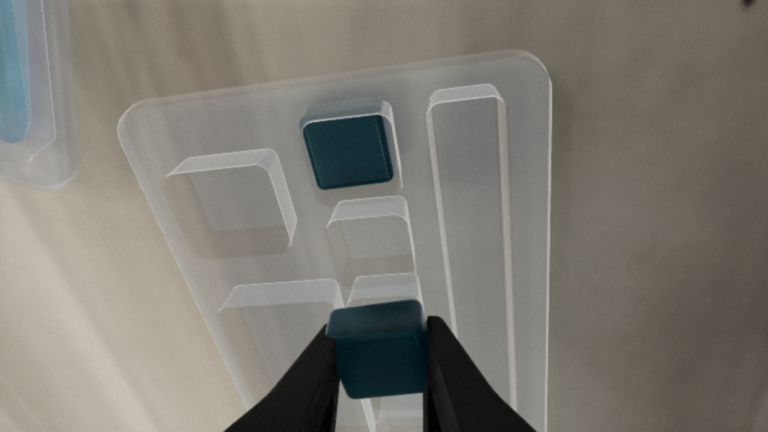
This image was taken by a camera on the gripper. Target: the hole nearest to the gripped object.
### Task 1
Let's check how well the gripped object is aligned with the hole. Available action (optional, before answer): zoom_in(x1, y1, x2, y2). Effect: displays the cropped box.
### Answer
zoom_in(250, 160, 510, 420)
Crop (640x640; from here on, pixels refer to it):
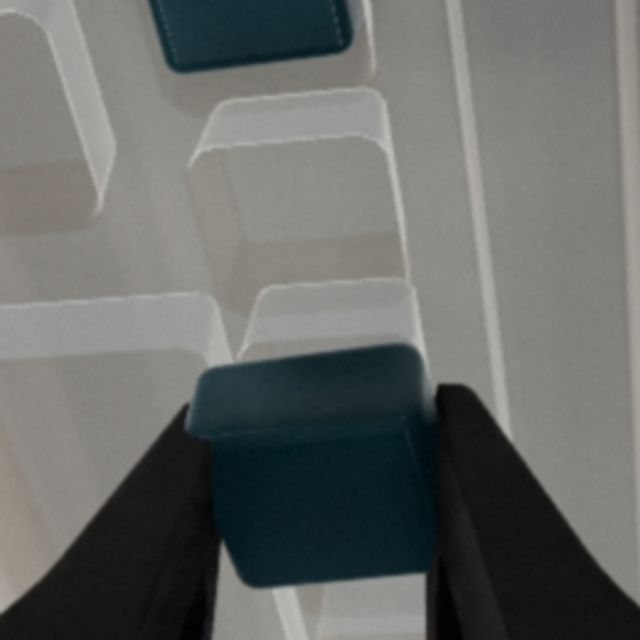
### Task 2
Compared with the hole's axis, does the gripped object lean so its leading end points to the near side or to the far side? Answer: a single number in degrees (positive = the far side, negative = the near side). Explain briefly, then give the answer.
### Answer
If it were straight, the gripped object would be seen about 46° from end-on
It's seen about 46° from end-on
Its back end leans 46 - 46 = 0°
Final answer: 0
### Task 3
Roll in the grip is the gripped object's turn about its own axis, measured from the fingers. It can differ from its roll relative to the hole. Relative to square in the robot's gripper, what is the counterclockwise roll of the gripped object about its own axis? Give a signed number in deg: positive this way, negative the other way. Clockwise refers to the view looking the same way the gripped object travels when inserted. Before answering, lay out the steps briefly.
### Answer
Across its leading end, its midline runs from (224, 439) to (440, 413)
Square in the fingers, that would run from (220, 418) to (442, 434)
So it's rolled about 15° counterclockwise
Final answer: 15
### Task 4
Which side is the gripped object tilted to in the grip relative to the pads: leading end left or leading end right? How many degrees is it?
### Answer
2° right
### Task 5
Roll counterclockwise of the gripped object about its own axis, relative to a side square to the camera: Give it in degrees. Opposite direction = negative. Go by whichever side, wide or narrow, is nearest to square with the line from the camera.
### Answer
17
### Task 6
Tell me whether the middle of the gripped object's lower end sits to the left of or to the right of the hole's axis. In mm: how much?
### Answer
5.7 mm right
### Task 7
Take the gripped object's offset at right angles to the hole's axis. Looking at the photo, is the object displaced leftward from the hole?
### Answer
No
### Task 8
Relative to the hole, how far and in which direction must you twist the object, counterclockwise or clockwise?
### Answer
Twist it 4° clockwise.
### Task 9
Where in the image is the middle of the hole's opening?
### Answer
(300, 231)
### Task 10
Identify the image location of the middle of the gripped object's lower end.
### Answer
(331, 426)
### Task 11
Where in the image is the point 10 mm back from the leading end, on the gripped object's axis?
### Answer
(323, 513)
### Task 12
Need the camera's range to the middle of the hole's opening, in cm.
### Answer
13.8 cm
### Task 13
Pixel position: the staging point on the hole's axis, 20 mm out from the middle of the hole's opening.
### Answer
(279, 356)
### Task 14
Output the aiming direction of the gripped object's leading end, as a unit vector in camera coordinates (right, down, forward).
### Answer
[0.06, -0.54, 0.84]
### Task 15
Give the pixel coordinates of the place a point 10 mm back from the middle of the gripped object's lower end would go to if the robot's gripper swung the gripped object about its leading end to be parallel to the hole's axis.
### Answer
(321, 514)
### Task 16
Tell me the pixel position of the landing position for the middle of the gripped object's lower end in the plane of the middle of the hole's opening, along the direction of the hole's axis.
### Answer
(351, 235)
